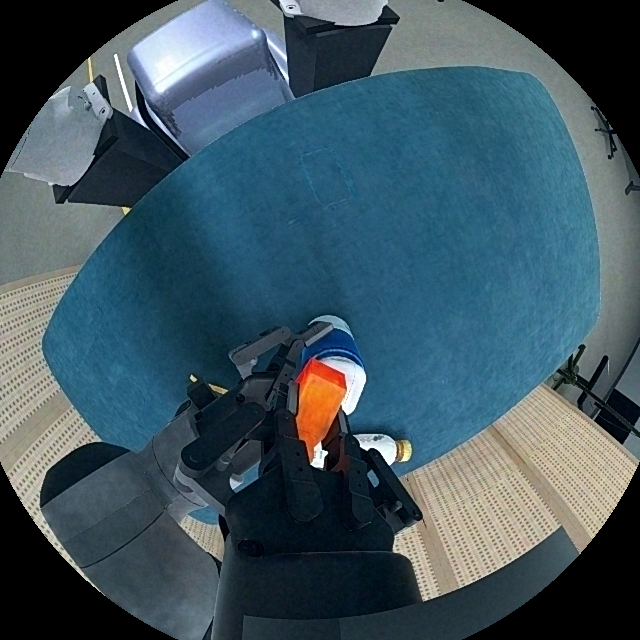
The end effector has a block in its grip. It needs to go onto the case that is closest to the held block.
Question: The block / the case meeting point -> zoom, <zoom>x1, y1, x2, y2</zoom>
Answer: <zoom>230, 330, 390, 490</zoom>
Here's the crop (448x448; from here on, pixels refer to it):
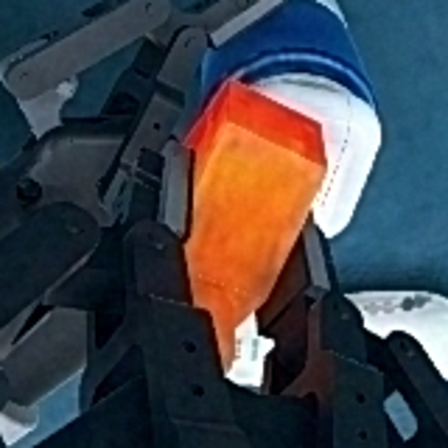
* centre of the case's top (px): (301, 185)
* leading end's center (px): (220, 175)
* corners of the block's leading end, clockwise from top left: (229, 76), (322, 122), (212, 254), (129, 218)
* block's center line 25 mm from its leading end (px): (217, 235)
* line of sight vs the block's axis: 40 degrees
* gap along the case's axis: 4.2 mm
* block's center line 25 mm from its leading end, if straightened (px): (222, 229)
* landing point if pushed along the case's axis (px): (219, 166)
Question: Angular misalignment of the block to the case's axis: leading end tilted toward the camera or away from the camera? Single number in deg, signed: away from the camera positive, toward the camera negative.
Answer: -5
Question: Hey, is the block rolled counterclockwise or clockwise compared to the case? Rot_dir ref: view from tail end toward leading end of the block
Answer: clockwise
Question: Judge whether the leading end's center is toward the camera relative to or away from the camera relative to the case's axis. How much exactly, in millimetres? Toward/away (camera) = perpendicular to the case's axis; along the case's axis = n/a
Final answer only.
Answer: 10.6 mm toward
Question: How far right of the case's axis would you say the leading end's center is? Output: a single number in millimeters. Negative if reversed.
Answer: -23.3
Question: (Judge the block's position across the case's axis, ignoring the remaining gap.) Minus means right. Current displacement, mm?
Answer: 23.3 mm
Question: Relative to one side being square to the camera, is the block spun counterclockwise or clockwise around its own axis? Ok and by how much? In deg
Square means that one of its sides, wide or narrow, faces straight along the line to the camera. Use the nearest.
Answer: 28 degrees clockwise
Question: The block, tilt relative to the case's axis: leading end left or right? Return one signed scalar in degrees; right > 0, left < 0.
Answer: +4
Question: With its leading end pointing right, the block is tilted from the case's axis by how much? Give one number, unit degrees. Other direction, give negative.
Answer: +4
